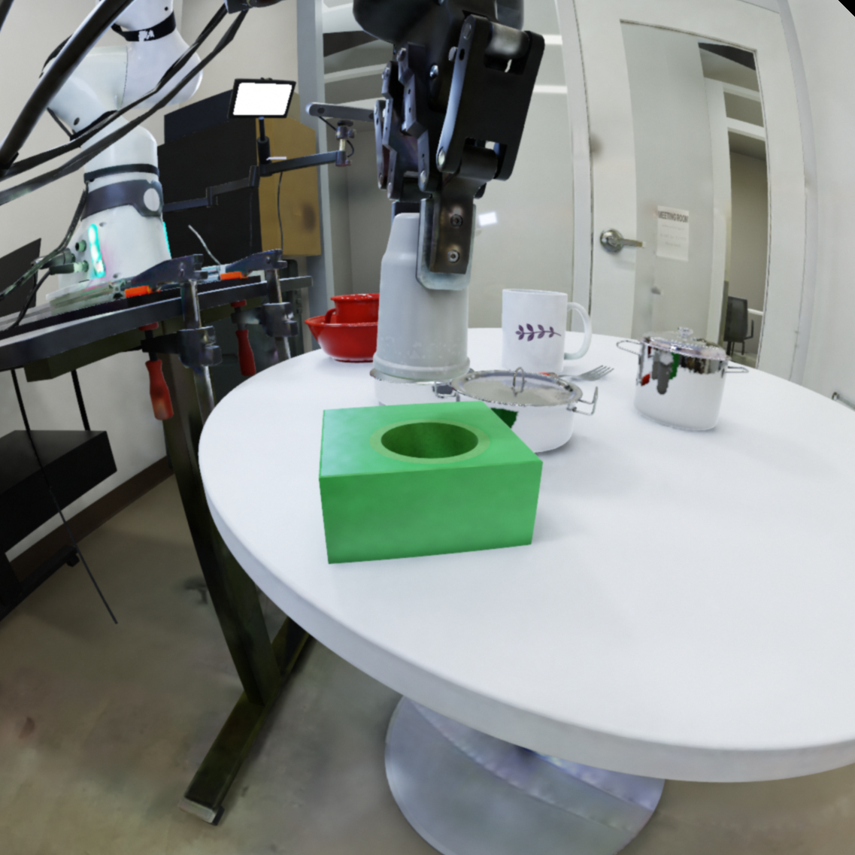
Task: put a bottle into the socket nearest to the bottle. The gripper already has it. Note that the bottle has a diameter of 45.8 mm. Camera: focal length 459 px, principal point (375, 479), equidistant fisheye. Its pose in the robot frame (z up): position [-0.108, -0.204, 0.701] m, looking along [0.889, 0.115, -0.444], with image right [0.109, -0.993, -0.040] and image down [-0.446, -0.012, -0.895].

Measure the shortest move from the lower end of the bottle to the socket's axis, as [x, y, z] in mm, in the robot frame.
[-9.2, -3.9, 0.0]

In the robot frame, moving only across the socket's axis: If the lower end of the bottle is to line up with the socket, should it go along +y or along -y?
-y

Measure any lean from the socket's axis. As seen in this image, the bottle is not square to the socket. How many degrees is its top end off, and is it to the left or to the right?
3 degrees, to the right

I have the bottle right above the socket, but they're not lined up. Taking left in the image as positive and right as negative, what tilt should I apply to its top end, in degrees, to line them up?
3°

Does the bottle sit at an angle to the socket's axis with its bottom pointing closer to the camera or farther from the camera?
Farther

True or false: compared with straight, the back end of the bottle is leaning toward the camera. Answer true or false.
true

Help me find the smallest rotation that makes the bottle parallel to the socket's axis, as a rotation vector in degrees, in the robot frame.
[-3, 4, 0]

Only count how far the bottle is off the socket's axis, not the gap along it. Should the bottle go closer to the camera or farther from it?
Closer

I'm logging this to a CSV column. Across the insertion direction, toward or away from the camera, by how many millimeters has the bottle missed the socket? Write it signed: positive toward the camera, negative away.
-9.2
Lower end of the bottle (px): (421, 366)
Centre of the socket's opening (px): (429, 438)
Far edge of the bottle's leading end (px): (421, 354)
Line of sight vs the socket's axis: 69°
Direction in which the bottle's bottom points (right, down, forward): [0.00, 0.86, 0.51]
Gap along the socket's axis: 33.3 mm
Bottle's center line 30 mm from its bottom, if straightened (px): (420, 303)
